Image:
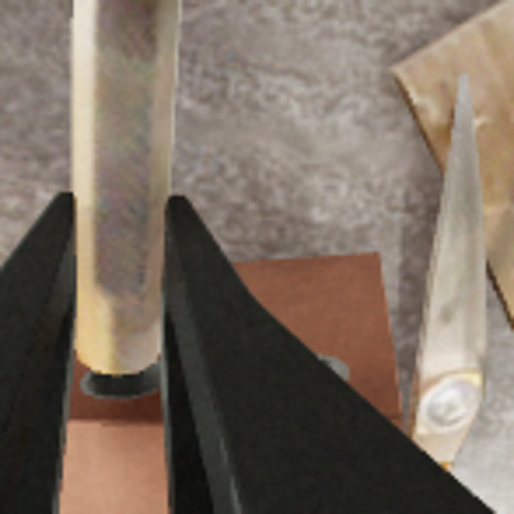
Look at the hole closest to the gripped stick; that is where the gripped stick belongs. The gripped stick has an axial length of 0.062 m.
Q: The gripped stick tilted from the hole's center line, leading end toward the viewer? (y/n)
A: no
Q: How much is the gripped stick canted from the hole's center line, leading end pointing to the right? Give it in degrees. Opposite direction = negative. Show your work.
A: Leading end at (117, 347)
50 mm back along its center line: (123, 58)
If it were straight, that would be at (77, 40)
The difference has a component of 40.9 px to the right
At about 7.02 px/mm, that's 40.9 / 7.02 = 5.8 mm
Its tail end leans asin(5.8 / 50) = 7° that way, so its leading end points to the left
Final answer: -7
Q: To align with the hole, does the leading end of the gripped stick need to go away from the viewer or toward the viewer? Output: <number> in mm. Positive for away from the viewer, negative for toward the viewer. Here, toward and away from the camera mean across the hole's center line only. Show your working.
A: Leading end at (117, 347), hole at (127, 378)
Gap along the axis ≈ 9.8 mm
Pushed straight in, it lands at (125, 399)
Its miss has a component of 20.3 px toward the viewer
Scale that way ≈ 2.54 px/mm
Offset = 20.3 / 2.54 = 8.0 mm
Final answer: 8.0
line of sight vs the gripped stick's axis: 49 degrees
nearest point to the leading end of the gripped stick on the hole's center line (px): (120, 328)
